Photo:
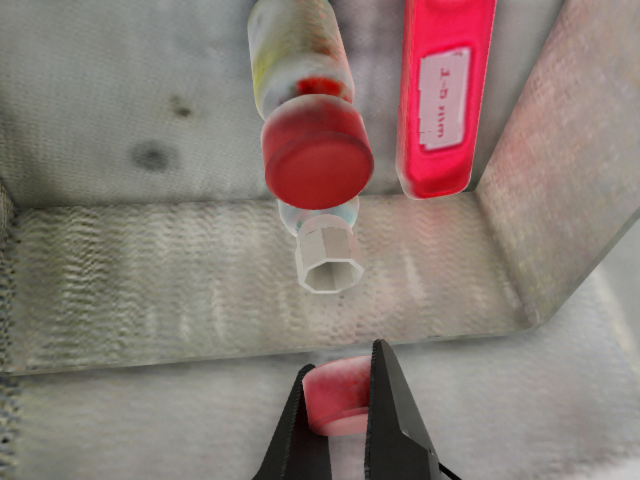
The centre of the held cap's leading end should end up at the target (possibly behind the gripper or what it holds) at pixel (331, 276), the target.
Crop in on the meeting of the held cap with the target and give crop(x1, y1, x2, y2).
crop(220, 210, 490, 480)
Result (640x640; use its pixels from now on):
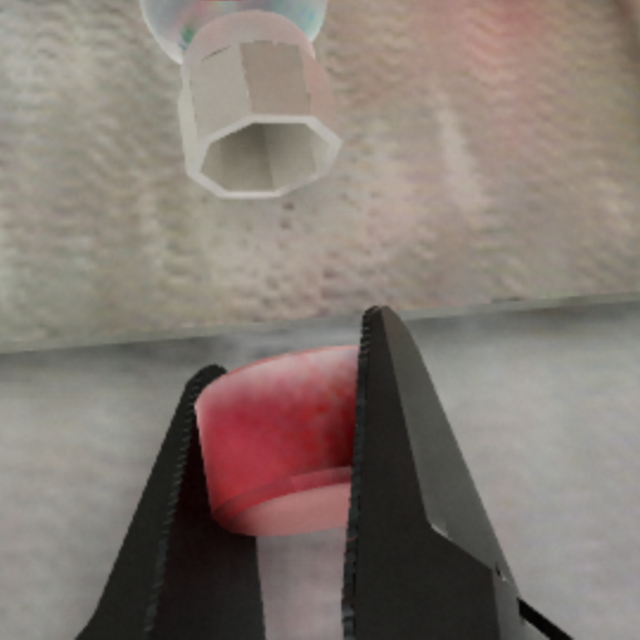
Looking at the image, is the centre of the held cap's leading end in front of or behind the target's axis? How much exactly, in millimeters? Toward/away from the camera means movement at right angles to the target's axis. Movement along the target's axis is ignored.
Behind, 7 mm
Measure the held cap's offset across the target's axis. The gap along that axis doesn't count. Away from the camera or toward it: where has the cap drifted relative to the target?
Away from it
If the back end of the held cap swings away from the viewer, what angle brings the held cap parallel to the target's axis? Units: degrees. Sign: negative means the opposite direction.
-6
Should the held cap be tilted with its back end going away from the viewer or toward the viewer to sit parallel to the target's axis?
Toward
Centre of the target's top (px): (264, 158)
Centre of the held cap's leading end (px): (301, 383)
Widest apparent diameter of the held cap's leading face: 216 px
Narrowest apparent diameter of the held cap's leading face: 64 px
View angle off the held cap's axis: 73°
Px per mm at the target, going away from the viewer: 4.8
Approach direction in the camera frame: [-0.13, -0.79, 0.59]
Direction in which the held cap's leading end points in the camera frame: [-0.16, -0.85, 0.51]
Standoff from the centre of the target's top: 24 mm
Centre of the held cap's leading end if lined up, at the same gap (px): (299, 357)
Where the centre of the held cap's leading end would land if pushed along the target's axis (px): (267, 188)
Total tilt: 6°
